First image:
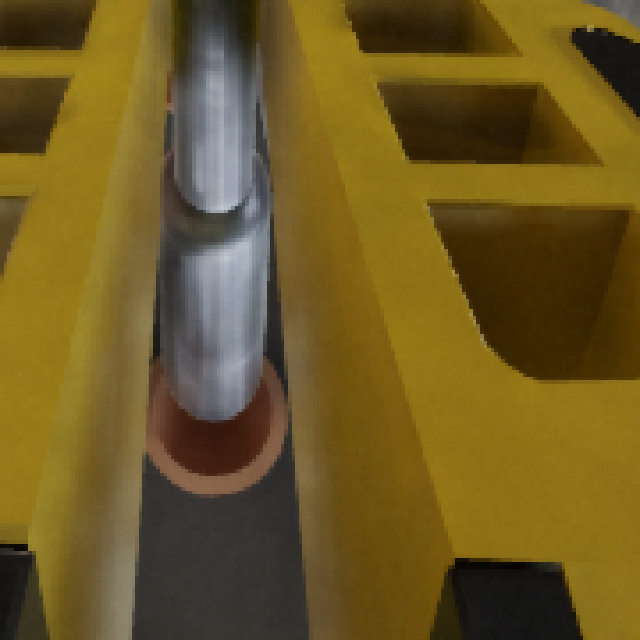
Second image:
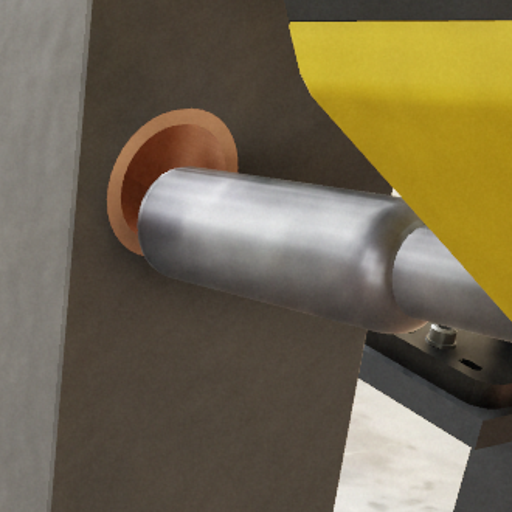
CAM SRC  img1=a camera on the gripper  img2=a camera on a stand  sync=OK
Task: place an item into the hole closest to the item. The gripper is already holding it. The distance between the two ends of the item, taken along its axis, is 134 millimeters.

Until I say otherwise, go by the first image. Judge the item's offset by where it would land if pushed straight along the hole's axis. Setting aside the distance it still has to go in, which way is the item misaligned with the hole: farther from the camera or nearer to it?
Farther
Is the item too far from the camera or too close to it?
Too far from the camera, by 4 mm.
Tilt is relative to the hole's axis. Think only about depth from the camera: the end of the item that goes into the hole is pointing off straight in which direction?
Away from the camera
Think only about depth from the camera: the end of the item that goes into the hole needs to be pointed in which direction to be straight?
Toward the camera
